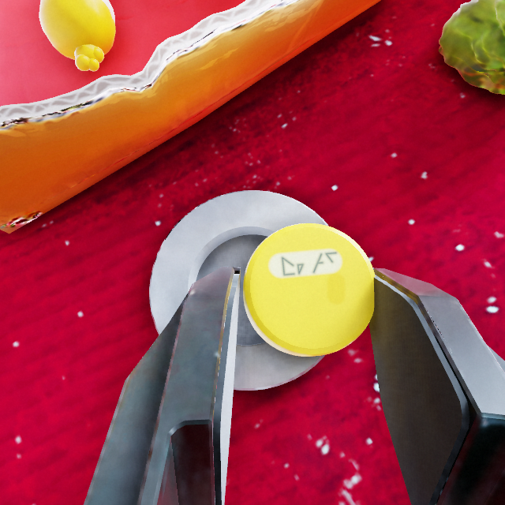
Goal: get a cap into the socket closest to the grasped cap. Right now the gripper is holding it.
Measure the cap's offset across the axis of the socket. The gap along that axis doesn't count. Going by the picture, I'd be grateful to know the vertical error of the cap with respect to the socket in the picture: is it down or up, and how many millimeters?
Down, 3.4 mm
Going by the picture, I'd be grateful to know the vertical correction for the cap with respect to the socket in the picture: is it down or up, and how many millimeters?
Up, 3.4 mm
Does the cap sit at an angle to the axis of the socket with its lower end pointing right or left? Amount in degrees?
7° left
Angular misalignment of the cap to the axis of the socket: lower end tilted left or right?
left
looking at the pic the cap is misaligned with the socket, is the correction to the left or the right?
to the left
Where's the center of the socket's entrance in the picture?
[247, 283]
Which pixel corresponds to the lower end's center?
[304, 293]
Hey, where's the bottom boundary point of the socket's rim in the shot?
[246, 345]
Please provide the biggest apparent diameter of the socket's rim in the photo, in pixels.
121
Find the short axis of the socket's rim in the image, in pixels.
117
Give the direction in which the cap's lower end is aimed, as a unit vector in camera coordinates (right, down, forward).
[0.00, 0.22, 0.97]
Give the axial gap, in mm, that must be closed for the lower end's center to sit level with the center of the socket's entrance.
Can't tell exactly when looking along the axis: roughly 0 to 8 mm. A look from the side would settle it.
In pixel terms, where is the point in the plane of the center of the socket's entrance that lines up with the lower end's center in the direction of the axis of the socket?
[304, 295]
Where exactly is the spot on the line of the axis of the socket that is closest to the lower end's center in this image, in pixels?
[245, 281]
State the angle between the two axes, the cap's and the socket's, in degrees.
8
